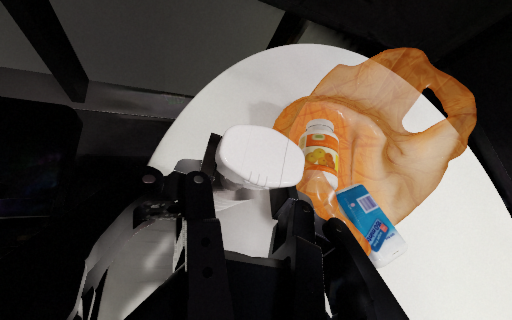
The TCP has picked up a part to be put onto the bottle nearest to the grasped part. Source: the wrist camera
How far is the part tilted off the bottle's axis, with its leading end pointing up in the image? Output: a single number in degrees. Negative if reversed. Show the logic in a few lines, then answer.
Leading end at [252, 163]
20 mm back along its center line: [265, 155]
If it were straight, that would be at [267, 151]
The difference has a component of 4.5 px down in the image
At about 1.84 px/mm, that's 4.5 / 1.84 = 2.4 mm
Its back end leans asin(2.4 / 20) = 7° that way, so its leading end points up in the image
Final answer: 7
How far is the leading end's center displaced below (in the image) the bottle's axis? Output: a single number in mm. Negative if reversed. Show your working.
Leading end at [252, 163], bottle at [237, 174]
Gap along the axis ≈ 17.4 mm
Pushed straight on, it lands at [242, 170]
Its miss has a component of 4.1 px up in the image
Scale that way ≈ 1.44 px/mm
Offset = 4.1 / 1.44 = 2.8 mm
Final answer: -2.8
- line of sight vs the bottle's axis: 23 degrees
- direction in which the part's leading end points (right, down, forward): [-0.35, 0.20, 0.92]
